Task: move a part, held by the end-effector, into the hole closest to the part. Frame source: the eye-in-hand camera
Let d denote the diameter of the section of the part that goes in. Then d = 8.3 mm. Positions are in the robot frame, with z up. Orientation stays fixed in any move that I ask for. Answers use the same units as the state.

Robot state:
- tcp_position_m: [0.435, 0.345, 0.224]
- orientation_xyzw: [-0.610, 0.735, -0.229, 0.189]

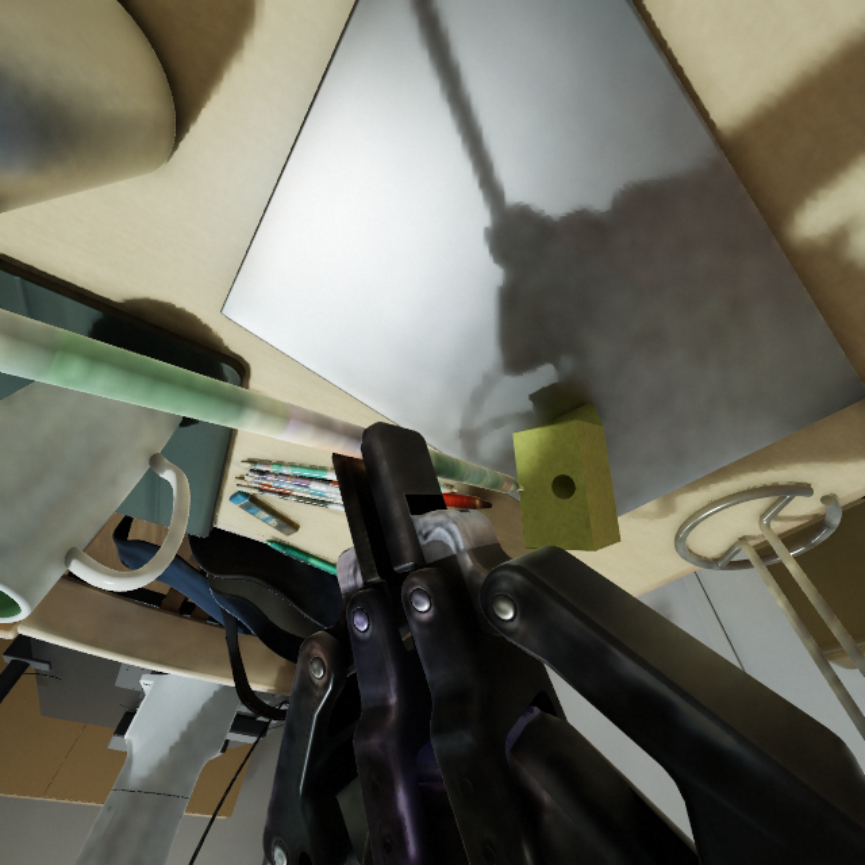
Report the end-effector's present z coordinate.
0.224
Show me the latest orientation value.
[-0.610, 0.735, -0.229, 0.189]
